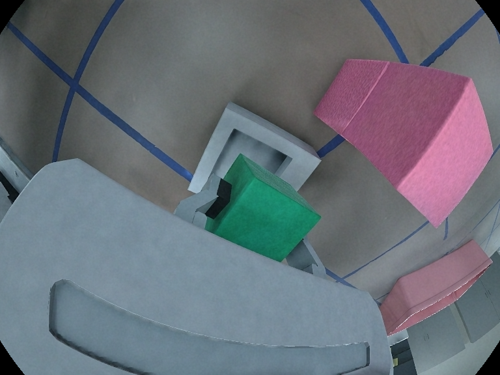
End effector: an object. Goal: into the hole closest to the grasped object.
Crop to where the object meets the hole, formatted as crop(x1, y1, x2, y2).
crop(130, 50, 370, 290)
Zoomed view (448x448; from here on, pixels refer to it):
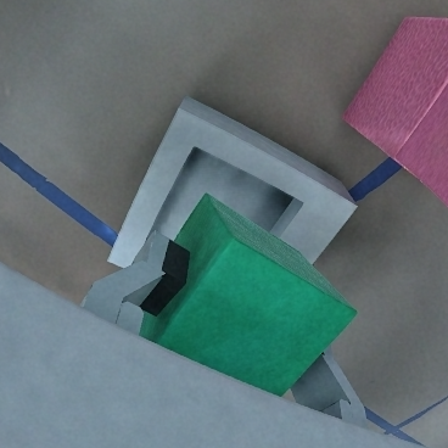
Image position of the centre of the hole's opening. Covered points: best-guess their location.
[218, 227]
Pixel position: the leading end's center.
[219, 275]
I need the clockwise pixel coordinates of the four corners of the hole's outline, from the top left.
[193, 145], [304, 202], [238, 294], [139, 251]
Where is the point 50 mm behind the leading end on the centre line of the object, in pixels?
[242, 349]
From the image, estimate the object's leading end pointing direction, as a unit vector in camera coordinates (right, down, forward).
[-0.15, -0.37, 0.92]
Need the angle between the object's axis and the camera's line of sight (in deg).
26.1°
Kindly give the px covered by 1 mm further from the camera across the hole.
2.0
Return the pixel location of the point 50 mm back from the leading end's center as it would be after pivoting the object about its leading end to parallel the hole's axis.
[217, 375]
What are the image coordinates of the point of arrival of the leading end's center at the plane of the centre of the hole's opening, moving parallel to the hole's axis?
[219, 247]
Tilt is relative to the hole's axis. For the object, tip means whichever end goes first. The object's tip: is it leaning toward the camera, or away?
away
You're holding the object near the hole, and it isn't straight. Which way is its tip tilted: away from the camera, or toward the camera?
away
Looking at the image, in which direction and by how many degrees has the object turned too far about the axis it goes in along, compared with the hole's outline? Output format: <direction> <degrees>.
clockwise 6.7
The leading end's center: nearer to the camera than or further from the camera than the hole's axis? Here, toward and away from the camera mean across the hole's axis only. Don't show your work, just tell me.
Further
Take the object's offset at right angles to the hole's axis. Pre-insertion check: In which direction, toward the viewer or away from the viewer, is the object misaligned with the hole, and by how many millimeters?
Away from the viewer, 10.1 mm
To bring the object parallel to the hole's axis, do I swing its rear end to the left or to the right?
Left
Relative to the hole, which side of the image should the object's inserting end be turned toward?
Right
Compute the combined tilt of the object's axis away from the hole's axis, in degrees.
14.6°
